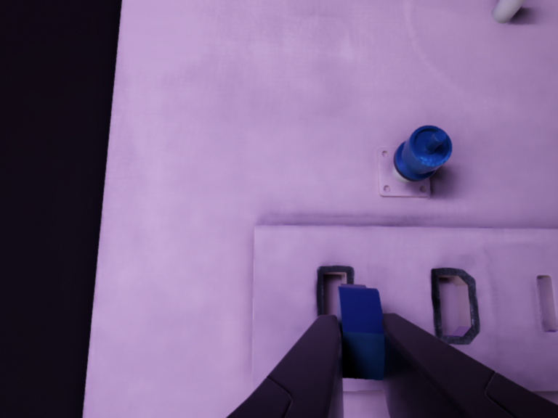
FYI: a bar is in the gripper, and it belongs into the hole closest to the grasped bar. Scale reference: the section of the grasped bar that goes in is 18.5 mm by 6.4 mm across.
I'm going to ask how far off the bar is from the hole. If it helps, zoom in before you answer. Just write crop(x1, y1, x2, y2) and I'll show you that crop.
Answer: crop(260, 250, 420, 410)
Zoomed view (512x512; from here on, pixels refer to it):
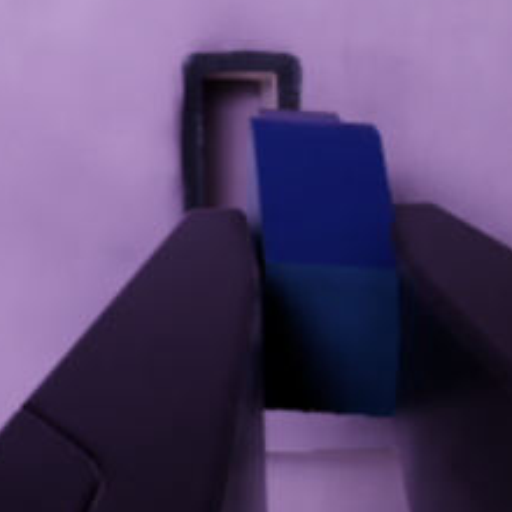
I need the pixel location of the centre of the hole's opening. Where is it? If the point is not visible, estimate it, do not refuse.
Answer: (241, 173)
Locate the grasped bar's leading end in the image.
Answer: (291, 221)
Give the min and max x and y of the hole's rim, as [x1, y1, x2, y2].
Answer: [200, 69, 284, 279]
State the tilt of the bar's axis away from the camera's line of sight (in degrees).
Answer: 18
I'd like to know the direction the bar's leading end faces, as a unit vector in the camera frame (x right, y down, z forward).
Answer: [0.06, -0.06, 1.00]
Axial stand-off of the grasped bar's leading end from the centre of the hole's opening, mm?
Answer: Can't tell exactly when looking along the axis: about 13 to 28 mm. A side view would settle it.
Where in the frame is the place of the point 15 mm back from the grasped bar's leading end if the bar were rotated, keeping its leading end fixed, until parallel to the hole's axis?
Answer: (332, 224)
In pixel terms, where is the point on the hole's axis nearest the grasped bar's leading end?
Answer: (279, 168)
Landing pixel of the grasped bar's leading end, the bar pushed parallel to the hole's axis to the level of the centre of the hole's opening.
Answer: (252, 219)
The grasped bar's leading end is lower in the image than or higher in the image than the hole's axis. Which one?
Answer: Lower
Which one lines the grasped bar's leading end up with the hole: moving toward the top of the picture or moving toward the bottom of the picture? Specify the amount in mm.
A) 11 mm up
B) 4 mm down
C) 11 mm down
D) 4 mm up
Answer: D
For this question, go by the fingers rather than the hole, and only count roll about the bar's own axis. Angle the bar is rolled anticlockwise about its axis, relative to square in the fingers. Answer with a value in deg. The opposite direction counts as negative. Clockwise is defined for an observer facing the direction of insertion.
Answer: -6
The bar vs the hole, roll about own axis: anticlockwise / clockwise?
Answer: Clockwise
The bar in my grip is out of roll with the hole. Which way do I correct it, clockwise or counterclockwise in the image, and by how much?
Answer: Counterclockwise, by 3°.
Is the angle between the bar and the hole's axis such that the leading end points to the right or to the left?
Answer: Right
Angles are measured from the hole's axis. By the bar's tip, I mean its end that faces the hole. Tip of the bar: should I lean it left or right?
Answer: Left.
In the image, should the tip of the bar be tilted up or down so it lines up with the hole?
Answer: down
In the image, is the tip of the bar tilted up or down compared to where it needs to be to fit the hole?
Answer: up
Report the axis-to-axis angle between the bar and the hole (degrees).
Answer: 17
